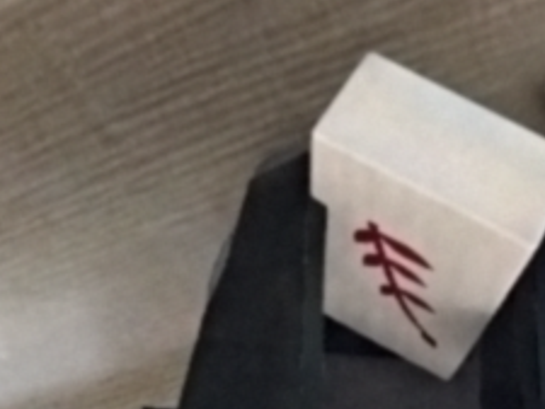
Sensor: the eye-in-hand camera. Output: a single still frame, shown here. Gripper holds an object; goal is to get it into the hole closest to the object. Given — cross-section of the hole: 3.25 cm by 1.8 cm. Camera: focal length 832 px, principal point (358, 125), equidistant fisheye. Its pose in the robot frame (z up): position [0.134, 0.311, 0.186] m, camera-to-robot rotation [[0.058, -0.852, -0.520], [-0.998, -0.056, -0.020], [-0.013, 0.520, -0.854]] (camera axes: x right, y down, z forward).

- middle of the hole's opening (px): (385, 310)
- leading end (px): (396, 311)
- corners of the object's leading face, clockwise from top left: (346, 243), (483, 316), (448, 382), (307, 304)
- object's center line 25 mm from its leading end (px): (412, 259)
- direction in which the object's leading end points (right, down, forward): [-0.06, 0.52, 0.85]
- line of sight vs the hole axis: 20°
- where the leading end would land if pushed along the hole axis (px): (395, 314)

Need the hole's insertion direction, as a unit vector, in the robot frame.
[-0.89, 0.02, -0.45]

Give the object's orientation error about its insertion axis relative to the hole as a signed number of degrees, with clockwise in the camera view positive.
27°

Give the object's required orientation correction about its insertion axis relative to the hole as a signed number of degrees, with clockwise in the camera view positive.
-27°

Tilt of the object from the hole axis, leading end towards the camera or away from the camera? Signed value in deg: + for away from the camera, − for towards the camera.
1

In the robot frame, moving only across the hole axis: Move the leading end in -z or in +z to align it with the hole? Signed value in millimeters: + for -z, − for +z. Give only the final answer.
0.6

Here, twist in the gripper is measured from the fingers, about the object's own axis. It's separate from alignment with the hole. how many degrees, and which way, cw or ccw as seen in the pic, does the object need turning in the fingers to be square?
27° ccw

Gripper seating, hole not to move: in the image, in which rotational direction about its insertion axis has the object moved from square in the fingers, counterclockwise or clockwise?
Clockwise
